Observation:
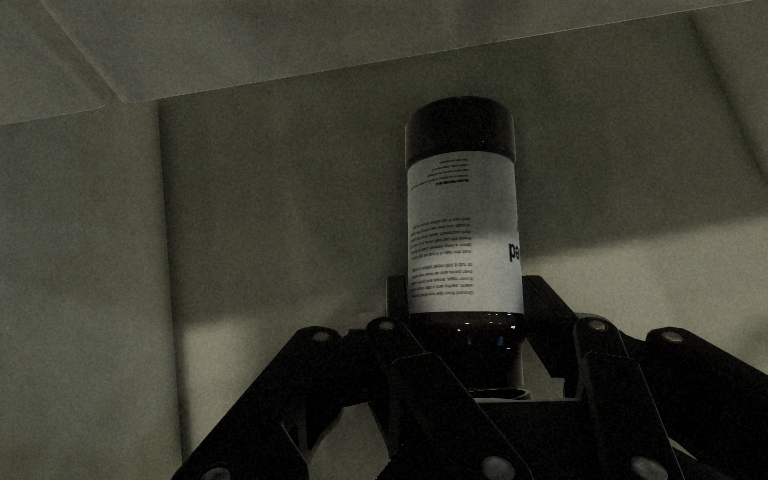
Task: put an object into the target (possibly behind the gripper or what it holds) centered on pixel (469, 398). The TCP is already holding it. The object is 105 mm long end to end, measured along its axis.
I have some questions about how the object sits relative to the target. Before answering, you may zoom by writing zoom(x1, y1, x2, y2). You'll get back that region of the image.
zoom(280, 0, 720, 440)
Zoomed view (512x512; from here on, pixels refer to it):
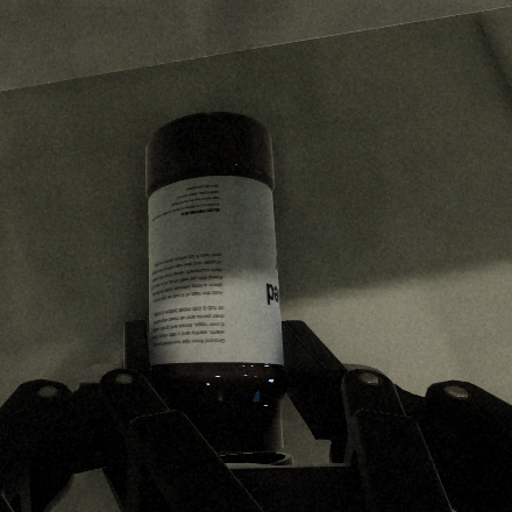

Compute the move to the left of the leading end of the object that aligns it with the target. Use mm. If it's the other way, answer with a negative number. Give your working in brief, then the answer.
Leading end at (218, 445), target at (220, 463)
Gap along the axis ≈ 5.7 mm
Pushed straight in, it lands at (221, 464)
Its miss has a component of 1.2 px to the right
Scale that way ≈ 3.21 px/mm
Offset = 1.2 / 3.21 = 0.4 mm
Answer: 0.4

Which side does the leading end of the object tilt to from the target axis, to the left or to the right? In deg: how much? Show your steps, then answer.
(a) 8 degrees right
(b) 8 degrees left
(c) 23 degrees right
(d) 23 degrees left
Leading end at (218, 445)
50 mm back along its center line: (212, 290)
If it were straight, that would be at (190, 292)
The difference has a component of 21.9 px to the right
At about 2.98 px/mm, that's 21.9 / 2.98 = 7.3 mm
Its back end leans asin(7.3 / 50) = 8° that way, so its leading end points to the left
Answer: b

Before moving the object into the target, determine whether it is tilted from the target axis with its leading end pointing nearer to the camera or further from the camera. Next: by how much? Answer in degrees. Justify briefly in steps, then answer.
If it were straight, the object would be seen about 85° from end-on
It's seen about 85° from end-on
Its back end leans 85 - 85 = 0°
Answer: 0 degrees
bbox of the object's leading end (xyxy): [156, 439, 283, 451]
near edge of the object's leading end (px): (219, 451)
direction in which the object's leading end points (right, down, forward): [-0.01, 0.97, -0.23]
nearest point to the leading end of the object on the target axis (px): (216, 444)
